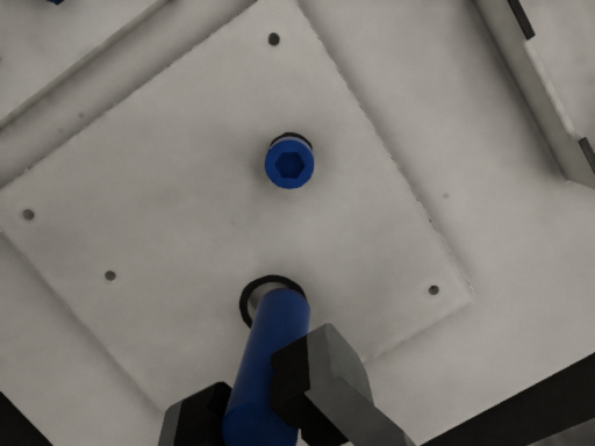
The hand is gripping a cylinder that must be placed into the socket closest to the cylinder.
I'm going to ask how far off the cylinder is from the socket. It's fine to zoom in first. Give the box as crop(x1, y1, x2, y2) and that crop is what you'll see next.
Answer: crop(150, 216, 380, 446)
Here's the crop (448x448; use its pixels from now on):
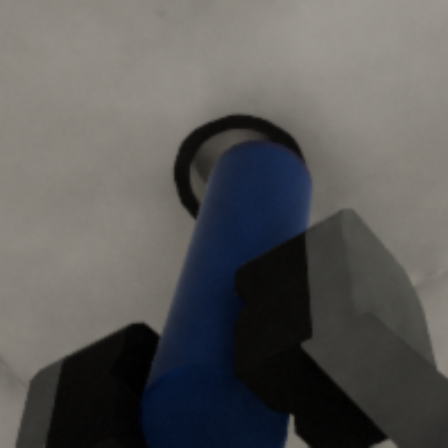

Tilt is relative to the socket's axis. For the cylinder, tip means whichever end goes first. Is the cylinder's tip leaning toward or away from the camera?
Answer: It's leaning toward the camera.

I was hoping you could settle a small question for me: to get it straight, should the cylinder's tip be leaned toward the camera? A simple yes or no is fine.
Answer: No

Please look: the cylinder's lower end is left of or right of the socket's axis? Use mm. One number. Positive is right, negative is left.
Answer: +3.2

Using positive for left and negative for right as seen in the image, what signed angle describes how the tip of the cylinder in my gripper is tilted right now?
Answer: -4.7°

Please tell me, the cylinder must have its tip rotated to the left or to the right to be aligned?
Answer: To the left.

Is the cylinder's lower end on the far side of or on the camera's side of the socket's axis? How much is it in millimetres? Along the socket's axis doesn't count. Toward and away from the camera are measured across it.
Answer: 3.4 mm to the camera's side

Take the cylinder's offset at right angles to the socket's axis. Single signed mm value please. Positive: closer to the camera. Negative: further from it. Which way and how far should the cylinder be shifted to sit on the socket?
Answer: -3.4

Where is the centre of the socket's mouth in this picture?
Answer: (241, 176)

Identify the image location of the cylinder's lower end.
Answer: (261, 184)

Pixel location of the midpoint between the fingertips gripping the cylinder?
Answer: (224, 312)

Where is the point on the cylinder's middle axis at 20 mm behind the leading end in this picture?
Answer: (244, 259)

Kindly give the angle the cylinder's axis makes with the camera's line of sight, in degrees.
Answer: 30.7

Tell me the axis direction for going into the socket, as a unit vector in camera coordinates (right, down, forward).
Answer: [0.00, -0.28, 0.96]

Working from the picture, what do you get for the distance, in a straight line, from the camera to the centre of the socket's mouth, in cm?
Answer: 15.9 cm

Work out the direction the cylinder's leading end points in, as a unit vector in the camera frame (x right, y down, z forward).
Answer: [0.08, -0.34, 0.94]

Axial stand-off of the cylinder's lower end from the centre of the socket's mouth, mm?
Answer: 9.1 mm

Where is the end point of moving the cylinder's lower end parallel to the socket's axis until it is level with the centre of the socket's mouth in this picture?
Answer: (262, 159)

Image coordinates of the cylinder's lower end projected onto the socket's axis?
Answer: (238, 202)
